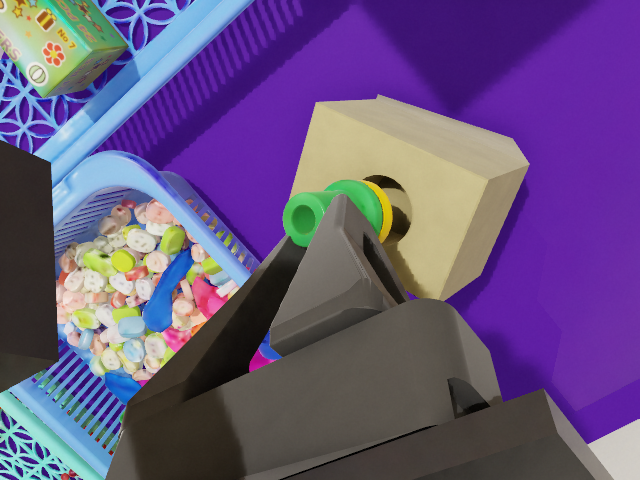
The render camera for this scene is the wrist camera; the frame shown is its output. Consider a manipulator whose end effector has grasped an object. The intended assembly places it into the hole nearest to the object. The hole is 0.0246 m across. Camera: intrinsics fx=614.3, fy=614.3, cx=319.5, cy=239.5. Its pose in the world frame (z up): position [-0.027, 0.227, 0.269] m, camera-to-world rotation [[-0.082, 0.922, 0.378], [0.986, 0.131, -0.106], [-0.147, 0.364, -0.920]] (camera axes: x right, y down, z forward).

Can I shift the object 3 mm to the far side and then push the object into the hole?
No. Swing the object's tail end 8° toward the bottom of the picture, pivoting on its leading end. Then make that move, and slide it straight in.
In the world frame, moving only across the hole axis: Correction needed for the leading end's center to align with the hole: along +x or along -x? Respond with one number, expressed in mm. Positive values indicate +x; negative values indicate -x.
+2
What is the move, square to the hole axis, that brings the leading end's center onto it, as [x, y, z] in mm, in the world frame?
[1.7, -2.0, -0.8]
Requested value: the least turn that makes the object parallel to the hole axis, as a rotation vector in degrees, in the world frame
[-2, 7, 3]
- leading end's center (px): [362, 215]
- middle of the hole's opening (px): [379, 210]
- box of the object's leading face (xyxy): [332, 180, 393, 250]
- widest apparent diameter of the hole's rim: 72 px
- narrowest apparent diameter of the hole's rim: 62 px
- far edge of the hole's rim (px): [350, 220]
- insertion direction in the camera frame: [0.56, -0.21, 0.80]
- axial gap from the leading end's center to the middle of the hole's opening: 16 mm
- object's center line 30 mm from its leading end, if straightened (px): [307, 234]
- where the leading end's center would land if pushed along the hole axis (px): [385, 207]
